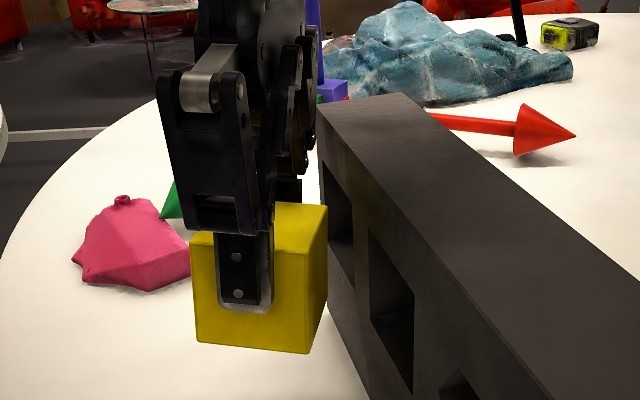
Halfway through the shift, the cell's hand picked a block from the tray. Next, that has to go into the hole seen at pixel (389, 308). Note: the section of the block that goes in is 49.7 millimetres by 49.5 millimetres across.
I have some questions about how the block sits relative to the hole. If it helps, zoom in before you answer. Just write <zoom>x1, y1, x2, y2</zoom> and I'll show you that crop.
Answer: <zoom>140, 40, 500, 400</zoom>
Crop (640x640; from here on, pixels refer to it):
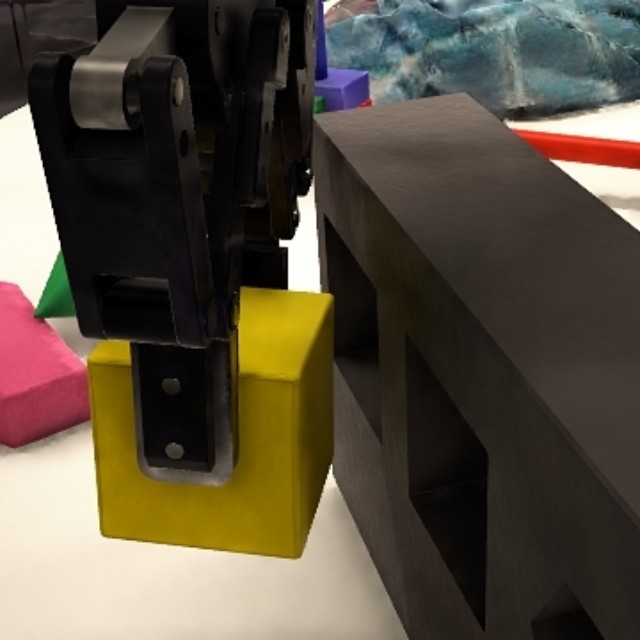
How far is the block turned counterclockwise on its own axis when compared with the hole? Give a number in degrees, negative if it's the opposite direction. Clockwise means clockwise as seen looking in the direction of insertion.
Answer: 6
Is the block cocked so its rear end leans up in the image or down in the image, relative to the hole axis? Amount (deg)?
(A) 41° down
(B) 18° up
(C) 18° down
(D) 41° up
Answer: B
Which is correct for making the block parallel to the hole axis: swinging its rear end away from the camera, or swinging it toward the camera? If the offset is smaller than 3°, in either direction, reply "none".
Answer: toward
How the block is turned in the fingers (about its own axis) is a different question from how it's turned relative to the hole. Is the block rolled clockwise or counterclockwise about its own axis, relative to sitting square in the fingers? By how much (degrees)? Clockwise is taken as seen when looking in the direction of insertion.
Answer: 0°
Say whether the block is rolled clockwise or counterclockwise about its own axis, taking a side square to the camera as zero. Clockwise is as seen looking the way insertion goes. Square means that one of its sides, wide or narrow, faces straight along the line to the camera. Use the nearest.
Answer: clockwise
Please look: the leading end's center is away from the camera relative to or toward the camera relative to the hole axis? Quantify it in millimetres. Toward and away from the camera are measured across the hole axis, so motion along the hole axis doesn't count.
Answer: away, 20.1 mm
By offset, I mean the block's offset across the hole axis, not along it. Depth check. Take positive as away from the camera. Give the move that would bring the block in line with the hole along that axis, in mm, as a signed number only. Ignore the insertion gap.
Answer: -20.1
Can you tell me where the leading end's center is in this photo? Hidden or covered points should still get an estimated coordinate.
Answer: (320, 422)
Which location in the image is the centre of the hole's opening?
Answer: (443, 478)
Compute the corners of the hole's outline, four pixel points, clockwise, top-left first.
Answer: (404, 330), (488, 453), (485, 637), (408, 496)
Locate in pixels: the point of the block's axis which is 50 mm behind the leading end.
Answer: (126, 403)
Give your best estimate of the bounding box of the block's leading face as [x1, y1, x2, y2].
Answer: [300, 292, 337, 565]
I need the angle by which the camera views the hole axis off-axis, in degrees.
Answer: 74°
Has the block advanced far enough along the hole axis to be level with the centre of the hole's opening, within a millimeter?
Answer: no
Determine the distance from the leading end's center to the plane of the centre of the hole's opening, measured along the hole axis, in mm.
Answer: 21.8 mm
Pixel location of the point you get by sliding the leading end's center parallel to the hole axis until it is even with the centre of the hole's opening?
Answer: (403, 405)
